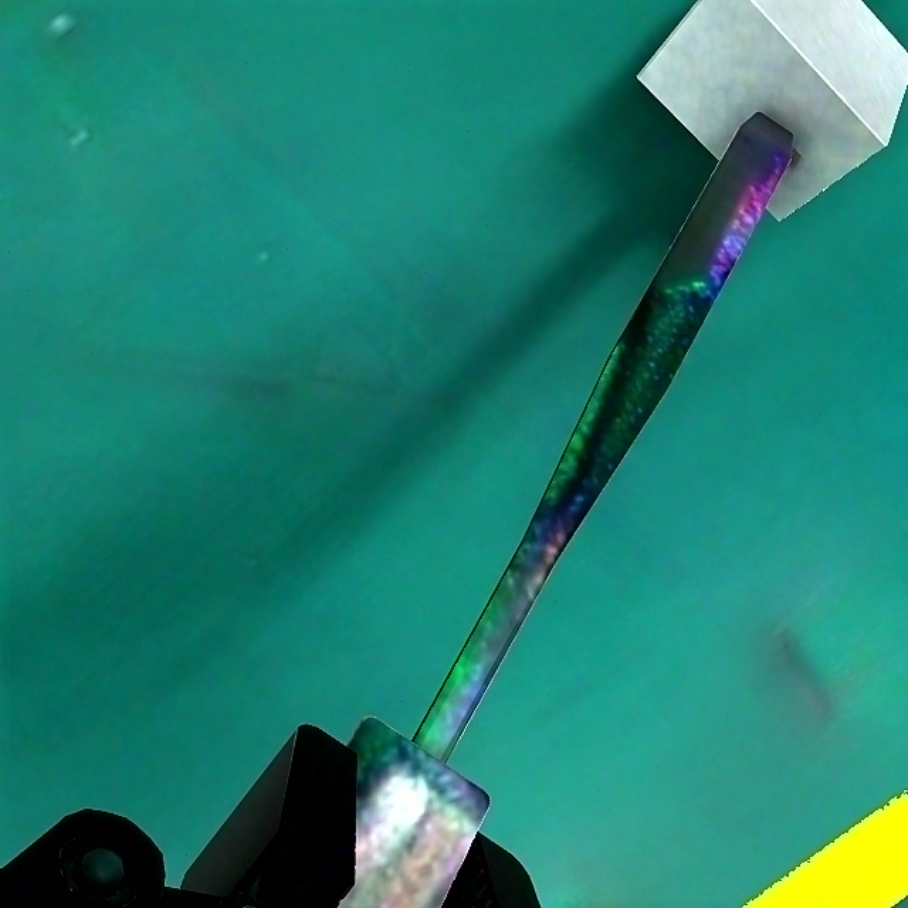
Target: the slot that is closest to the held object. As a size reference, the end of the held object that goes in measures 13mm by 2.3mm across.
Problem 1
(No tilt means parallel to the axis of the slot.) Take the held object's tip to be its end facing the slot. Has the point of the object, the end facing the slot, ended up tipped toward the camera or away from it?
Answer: Toward the camera
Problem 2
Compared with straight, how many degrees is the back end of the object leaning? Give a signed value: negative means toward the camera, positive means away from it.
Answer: +3.7°
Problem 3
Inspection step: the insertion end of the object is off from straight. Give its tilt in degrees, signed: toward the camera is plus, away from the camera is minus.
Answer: 3.7°
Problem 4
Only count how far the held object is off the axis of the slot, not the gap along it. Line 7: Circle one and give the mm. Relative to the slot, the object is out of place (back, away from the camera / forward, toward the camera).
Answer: Forward, toward the camera, 4 mm
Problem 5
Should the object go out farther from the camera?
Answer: Yes
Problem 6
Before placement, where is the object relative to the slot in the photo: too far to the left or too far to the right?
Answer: It's too far to the left.
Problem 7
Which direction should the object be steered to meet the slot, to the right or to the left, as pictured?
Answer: It should be steered to the right.
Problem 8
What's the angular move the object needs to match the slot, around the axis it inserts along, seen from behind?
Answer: 10.2 degrees clockwise
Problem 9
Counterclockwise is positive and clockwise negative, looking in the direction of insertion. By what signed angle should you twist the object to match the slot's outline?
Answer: -10.2°
